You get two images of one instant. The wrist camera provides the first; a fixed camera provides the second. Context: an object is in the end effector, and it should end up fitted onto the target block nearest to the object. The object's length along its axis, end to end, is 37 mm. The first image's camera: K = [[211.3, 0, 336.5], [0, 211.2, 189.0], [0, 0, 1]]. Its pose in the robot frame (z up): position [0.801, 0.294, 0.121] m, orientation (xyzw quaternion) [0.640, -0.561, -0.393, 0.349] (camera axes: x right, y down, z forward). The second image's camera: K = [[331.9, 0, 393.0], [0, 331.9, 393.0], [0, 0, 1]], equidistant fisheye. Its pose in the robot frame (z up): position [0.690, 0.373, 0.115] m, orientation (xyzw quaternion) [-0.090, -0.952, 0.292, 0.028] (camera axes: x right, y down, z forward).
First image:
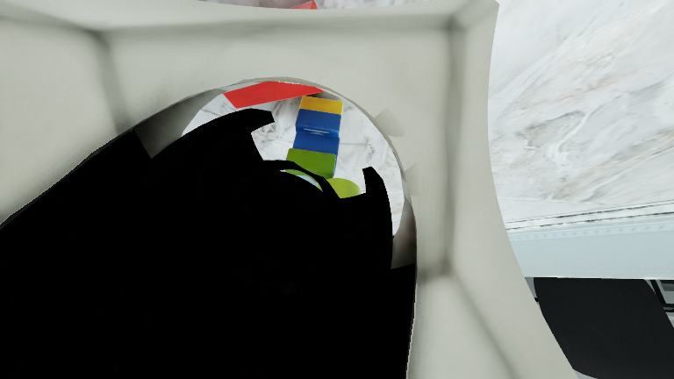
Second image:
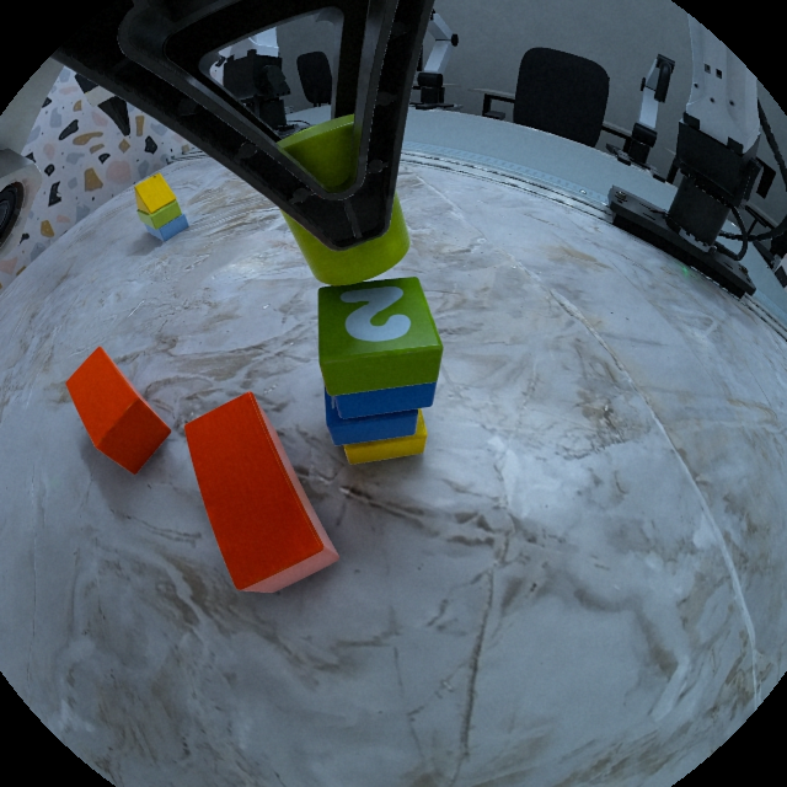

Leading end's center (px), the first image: (337, 193)
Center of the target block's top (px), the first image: (309, 182)
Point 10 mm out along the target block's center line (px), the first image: (306, 196)
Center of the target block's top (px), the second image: (374, 312)
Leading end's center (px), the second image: (361, 255)
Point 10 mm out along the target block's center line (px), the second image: (373, 280)
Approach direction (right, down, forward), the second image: [0.00, 0.56, 0.83]
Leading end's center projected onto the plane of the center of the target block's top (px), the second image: (362, 271)
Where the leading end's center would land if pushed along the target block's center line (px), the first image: (338, 185)
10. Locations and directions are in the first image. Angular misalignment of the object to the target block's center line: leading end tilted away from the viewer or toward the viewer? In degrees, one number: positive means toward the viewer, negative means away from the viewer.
-15
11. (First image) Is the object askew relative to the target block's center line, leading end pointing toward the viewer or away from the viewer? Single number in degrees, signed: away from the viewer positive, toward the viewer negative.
15
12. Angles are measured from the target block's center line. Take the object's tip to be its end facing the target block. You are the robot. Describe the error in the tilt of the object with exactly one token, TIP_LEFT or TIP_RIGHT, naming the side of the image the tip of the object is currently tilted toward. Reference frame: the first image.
TIP_LEFT
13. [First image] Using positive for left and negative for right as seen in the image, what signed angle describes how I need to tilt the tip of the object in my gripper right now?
-3°
